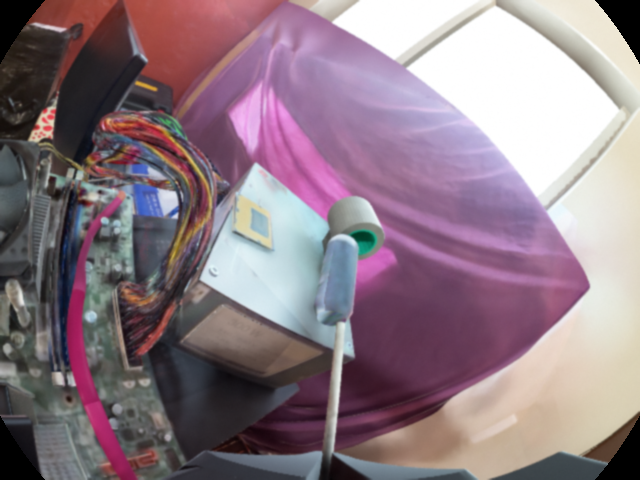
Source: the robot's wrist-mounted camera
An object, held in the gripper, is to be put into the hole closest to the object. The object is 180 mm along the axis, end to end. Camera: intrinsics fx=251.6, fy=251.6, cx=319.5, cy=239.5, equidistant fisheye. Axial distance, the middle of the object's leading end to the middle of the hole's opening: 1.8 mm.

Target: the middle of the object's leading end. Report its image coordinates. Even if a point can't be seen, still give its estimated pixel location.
(343, 243)
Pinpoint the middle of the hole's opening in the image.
(360, 243)
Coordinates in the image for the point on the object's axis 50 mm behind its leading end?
(336, 300)
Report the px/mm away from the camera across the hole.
1.0
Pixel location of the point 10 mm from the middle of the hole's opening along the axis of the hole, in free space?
(363, 252)
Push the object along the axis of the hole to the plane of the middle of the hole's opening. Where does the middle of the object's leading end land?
(342, 241)
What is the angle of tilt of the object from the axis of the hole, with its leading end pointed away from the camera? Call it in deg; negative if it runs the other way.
6.9
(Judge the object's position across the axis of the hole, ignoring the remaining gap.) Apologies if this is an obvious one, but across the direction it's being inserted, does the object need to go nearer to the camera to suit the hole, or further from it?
further
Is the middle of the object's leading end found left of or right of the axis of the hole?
left
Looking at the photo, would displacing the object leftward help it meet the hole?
No
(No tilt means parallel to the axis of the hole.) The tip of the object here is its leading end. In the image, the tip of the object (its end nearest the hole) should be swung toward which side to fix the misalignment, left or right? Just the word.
left
